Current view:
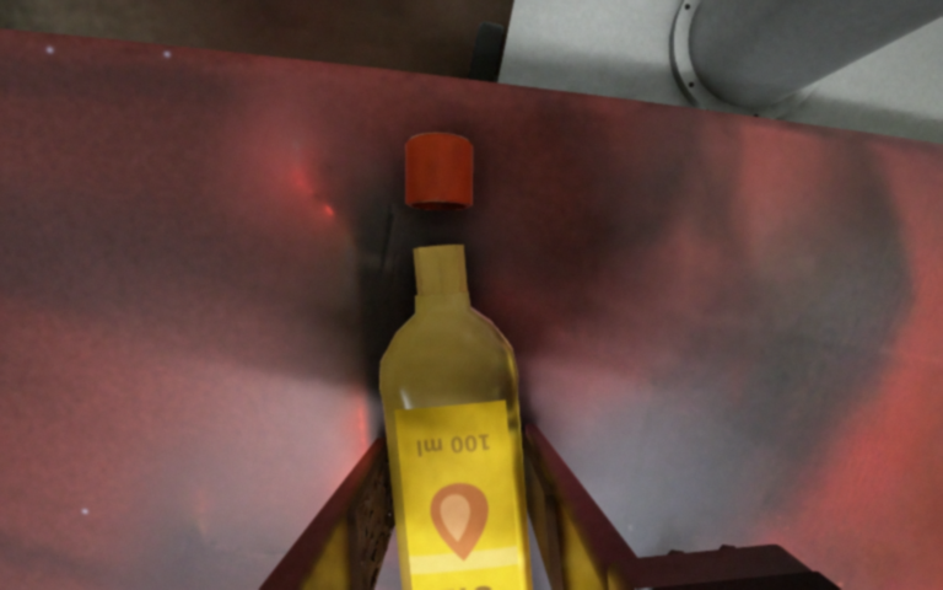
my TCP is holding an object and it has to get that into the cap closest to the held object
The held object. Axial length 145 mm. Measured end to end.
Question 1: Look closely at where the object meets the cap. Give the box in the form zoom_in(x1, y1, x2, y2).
zoom_in(300, 160, 570, 430)
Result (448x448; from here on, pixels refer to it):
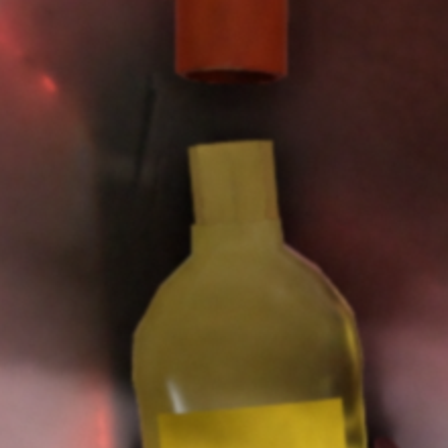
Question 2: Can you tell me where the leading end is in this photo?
(230, 144)
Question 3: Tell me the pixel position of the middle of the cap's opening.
(232, 76)
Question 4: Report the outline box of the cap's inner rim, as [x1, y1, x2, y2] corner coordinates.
[185, 69, 278, 83]
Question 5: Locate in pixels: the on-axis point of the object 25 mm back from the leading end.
(241, 274)
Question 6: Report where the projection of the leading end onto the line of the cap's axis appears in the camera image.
(231, 143)
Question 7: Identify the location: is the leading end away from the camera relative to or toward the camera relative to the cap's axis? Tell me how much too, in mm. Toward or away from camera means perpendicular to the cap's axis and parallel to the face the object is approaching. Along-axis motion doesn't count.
Hard to tell from this view: probably between 5.0 mm toward and 6.0 mm away. A closer look or another angle would help.
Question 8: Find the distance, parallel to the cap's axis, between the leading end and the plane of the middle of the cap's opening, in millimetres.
12.3 mm
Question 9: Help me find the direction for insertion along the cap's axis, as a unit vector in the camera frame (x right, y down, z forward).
[0.01, -1.00, -0.07]
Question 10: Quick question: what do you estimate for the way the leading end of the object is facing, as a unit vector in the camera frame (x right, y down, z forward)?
[-0.08, -0.99, -0.07]
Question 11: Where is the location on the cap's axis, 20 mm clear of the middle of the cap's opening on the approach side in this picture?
(231, 184)
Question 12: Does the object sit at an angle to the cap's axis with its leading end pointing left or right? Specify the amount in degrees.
Left, 5.3 degrees
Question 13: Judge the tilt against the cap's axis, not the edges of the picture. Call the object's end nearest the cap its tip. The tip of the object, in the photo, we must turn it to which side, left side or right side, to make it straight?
right
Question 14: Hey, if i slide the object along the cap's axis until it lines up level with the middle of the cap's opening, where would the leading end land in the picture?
(230, 78)
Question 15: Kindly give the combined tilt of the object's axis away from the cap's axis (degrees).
5.4 degrees
